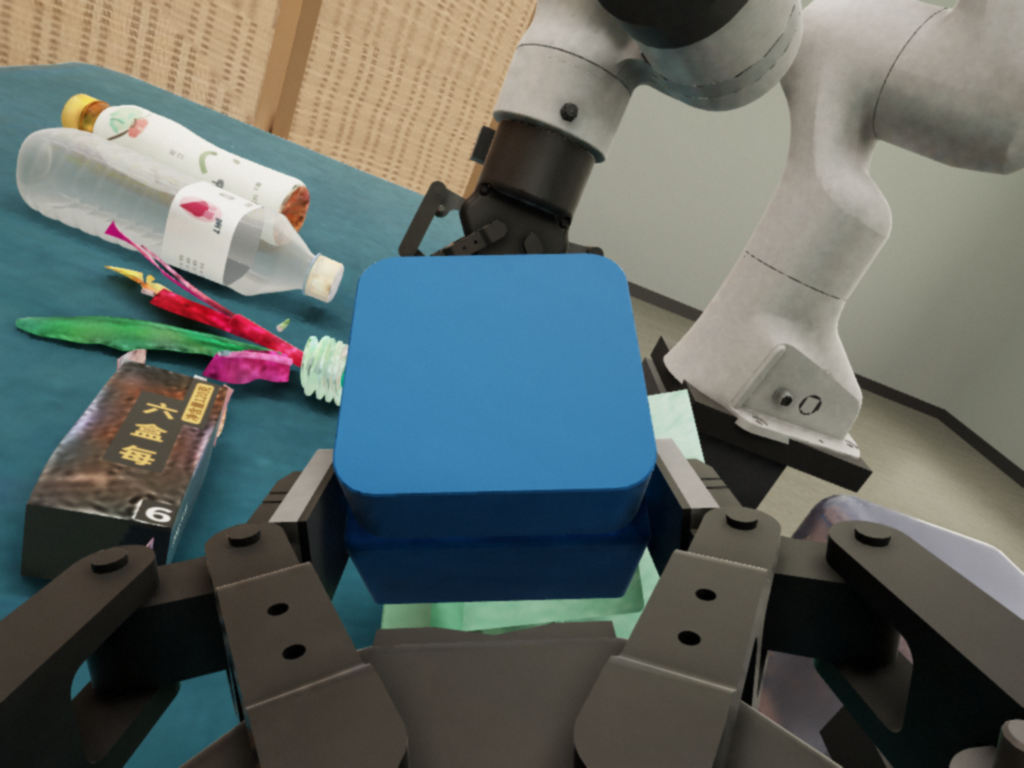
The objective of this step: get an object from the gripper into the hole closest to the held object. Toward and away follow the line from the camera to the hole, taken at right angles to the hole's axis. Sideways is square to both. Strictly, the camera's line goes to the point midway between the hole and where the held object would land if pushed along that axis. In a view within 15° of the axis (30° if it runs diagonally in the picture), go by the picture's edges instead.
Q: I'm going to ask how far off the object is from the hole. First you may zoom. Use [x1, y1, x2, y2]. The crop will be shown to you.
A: [230, 178, 820, 768]
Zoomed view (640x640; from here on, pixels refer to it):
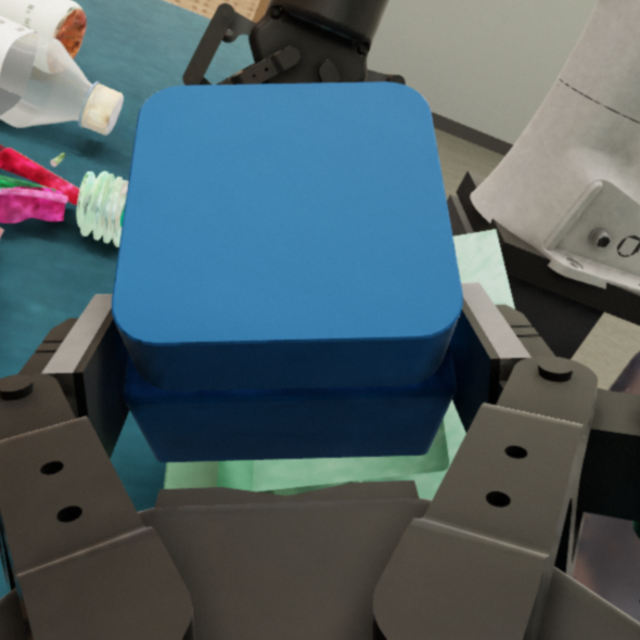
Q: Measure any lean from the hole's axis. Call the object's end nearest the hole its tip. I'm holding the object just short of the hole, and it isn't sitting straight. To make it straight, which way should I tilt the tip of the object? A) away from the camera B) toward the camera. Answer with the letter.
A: B
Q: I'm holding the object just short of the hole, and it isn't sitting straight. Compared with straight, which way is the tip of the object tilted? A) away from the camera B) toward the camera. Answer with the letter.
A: A
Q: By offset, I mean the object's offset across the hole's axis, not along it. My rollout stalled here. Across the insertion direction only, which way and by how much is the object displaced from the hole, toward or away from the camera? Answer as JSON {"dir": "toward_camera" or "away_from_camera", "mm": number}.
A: {"dir": "toward_camera", "mm": 7.7}
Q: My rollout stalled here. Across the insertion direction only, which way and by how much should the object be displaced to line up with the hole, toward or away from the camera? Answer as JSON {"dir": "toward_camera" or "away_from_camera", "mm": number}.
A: {"dir": "away_from_camera", "mm": 7.7}
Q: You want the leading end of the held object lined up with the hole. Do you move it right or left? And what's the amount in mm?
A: 3.6 mm right
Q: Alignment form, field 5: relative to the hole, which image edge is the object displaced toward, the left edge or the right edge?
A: Left edge
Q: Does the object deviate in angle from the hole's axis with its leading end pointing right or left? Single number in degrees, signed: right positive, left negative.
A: -11
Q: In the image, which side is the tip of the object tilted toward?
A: Left
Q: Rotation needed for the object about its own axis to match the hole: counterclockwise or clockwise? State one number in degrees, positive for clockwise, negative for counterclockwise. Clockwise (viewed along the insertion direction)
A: 0
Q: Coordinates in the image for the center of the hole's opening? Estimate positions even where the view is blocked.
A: (326, 375)
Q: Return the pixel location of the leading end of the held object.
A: (290, 334)
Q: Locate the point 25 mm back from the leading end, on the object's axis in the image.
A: (289, 286)
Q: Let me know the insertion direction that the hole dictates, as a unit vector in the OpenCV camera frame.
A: [0.25, 0.63, 0.74]
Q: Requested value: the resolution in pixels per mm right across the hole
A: 3.2
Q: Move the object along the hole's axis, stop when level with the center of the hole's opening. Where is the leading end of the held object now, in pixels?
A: (325, 401)
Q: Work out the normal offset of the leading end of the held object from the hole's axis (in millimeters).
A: 8.5
